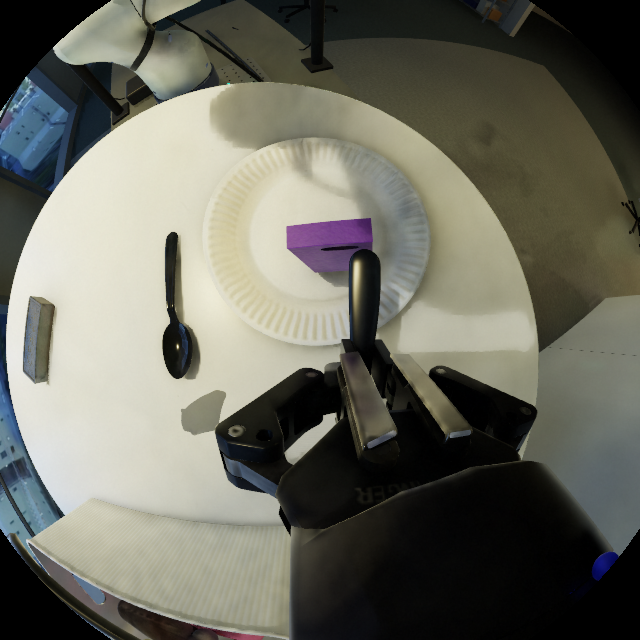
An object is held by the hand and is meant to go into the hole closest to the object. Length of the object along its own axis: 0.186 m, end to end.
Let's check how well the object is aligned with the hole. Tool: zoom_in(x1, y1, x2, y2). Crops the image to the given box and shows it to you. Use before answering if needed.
zoom_in(300, 210, 460, 370)
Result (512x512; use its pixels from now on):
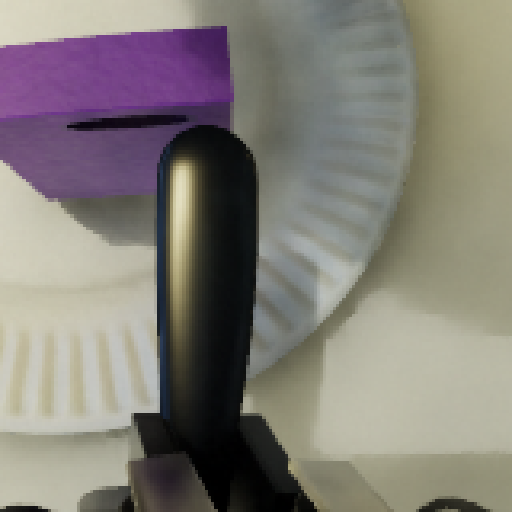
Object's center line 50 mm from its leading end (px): [203, 377]

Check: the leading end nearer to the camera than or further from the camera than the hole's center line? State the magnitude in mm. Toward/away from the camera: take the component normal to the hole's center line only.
Can't tell exactly from this view: probably between 8.0 mm nearer and 3.0 mm further. I'd look again from closer, or from another side.
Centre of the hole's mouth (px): [127, 122]
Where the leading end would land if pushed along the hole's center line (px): [205, 113]
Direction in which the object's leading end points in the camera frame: [0.03, -1.00, -0.01]
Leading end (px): [206, 125]

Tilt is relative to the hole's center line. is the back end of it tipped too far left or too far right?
left
